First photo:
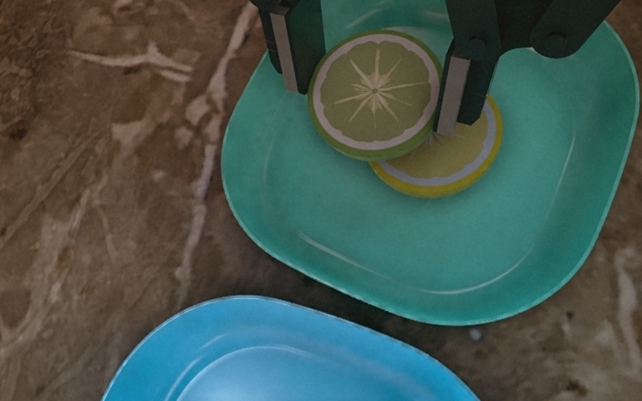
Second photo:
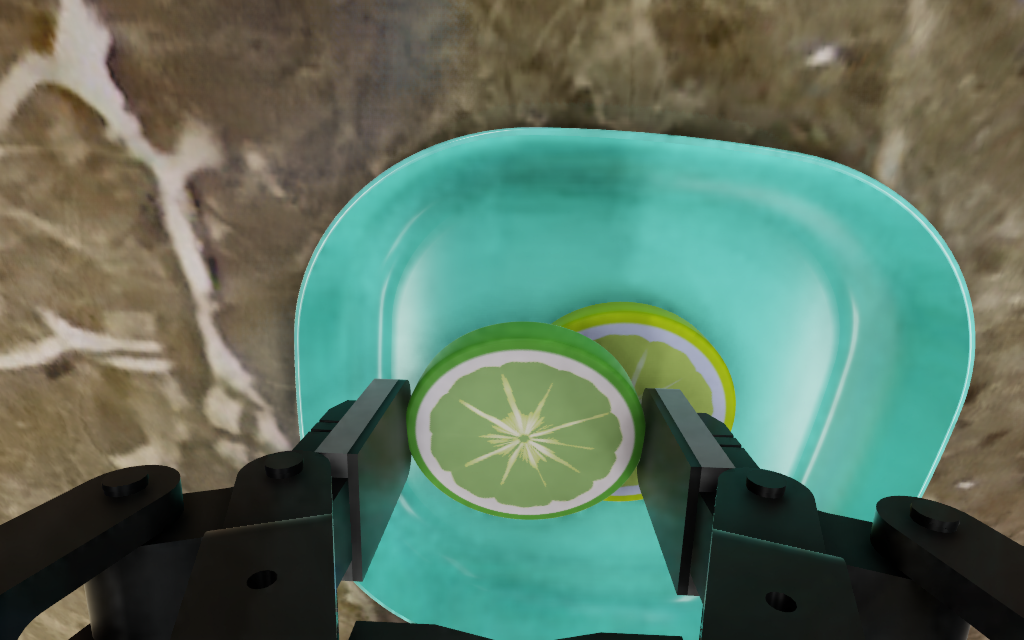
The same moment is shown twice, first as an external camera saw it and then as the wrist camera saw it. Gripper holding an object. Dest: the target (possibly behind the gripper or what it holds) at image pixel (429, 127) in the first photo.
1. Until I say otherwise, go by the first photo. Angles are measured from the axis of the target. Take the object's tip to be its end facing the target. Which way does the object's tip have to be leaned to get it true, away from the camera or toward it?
Toward
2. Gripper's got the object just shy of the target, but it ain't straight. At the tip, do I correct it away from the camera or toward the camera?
Toward
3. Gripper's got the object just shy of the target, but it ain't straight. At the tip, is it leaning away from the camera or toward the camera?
Away
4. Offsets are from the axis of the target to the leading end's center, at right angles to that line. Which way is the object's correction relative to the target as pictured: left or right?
Right
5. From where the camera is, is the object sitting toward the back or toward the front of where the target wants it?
back
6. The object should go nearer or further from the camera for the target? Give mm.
Nearer, 11 mm.
